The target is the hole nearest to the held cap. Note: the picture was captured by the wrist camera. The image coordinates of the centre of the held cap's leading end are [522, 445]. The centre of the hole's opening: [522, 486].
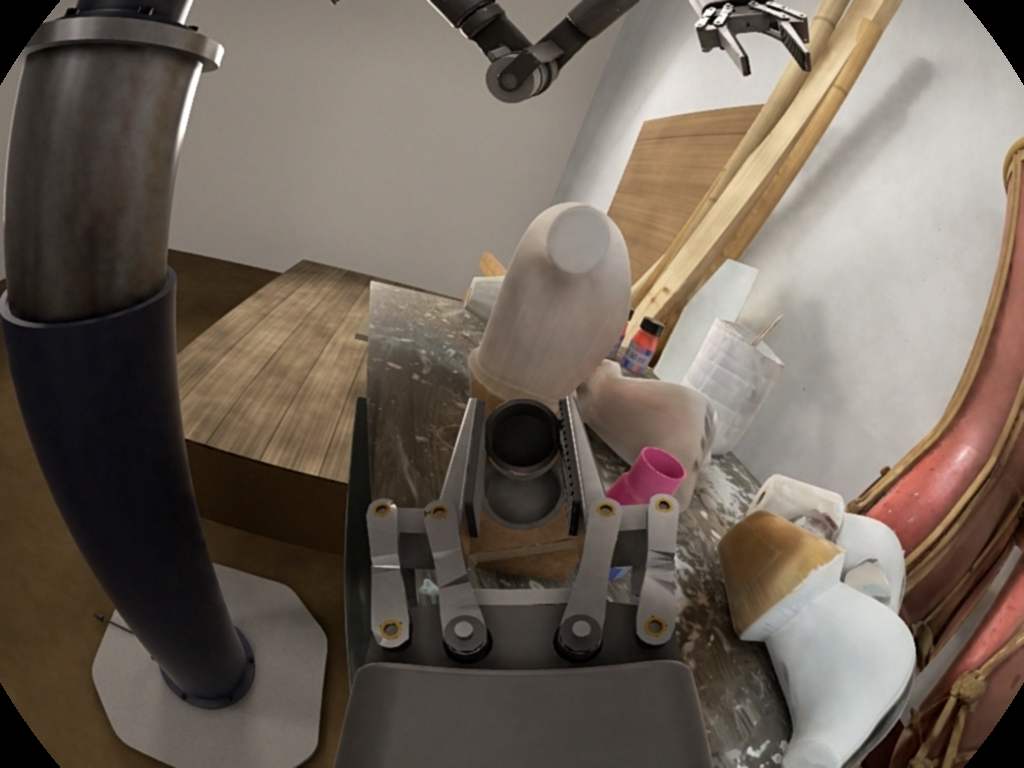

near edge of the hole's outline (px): [529, 523]
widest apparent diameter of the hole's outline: 77 px
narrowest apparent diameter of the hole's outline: 72 px
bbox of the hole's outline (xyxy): [484, 451, 561, 524]
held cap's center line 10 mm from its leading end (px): [522, 439]
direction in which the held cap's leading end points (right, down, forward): [0.04, 0.42, 0.91]
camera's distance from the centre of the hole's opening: 20.1 cm
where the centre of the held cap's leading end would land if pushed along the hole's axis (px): [524, 451]

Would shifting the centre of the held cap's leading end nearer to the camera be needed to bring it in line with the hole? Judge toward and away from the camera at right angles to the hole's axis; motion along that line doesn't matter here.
yes

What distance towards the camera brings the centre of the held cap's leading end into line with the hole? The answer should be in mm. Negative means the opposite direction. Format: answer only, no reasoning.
18

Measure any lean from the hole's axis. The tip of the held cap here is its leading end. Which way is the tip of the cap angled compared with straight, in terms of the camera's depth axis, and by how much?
Away from the camera, 9°

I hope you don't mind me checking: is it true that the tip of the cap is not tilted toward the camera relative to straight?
Yes

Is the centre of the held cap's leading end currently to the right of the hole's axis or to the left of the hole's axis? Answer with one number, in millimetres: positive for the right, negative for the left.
4

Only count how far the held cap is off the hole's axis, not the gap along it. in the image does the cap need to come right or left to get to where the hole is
left
